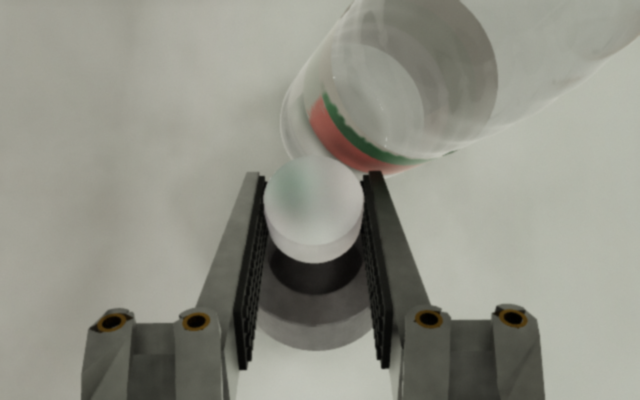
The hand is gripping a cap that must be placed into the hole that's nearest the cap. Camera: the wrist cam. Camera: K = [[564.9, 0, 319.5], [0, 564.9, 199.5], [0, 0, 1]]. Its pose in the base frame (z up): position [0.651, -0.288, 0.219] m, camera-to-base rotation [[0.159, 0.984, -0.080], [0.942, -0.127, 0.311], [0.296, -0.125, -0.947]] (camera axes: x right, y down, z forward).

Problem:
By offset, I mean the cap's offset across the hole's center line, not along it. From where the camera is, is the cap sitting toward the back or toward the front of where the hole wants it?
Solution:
back
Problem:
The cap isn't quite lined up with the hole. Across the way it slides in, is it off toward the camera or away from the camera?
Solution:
away
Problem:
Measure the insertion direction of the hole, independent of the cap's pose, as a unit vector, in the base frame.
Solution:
[0.52, 0.19, -0.83]
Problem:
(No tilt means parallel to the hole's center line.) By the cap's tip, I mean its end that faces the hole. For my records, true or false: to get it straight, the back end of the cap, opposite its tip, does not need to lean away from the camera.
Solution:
False
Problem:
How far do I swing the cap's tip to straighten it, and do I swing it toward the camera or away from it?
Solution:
12°, toward the camera
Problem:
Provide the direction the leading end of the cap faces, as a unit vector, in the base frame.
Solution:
[0.34, 0.23, -0.91]
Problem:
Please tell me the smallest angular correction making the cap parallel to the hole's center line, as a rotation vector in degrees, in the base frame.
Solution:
[-1, -11, -3]
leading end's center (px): [314, 220]
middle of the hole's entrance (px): [315, 251]
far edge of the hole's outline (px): [313, 211]
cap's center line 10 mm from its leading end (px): [314, 209]
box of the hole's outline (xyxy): [267, 211, 363, 294]
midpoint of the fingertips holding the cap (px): [314, 200]
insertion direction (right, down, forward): [0.02, 0.59, 0.81]
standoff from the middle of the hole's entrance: 17.9 mm
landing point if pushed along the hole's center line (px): [315, 246]
